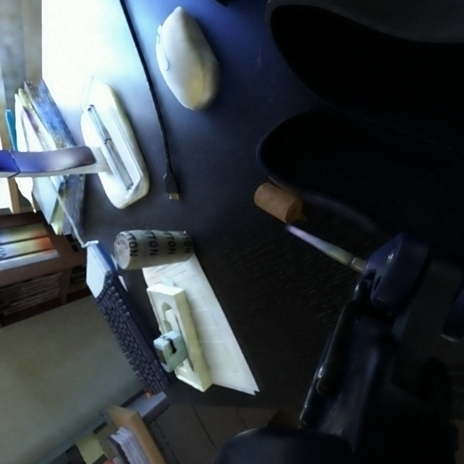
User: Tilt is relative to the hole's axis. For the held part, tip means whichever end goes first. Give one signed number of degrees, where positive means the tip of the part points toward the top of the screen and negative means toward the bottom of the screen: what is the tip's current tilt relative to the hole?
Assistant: -3
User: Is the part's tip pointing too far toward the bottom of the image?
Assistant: Yes
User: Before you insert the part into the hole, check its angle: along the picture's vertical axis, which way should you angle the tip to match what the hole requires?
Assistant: Up
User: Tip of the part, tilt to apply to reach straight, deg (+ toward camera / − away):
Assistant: -3°
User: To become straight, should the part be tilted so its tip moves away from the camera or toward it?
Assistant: It should be tilted so its tip moves away from the camera.
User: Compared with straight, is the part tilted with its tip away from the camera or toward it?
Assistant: It's tilted with its tip toward the camera.
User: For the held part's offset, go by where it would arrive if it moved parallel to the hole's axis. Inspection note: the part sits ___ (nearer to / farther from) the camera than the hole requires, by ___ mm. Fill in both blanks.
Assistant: Nearer to, 4 mm
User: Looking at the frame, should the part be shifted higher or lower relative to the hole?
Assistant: Higher
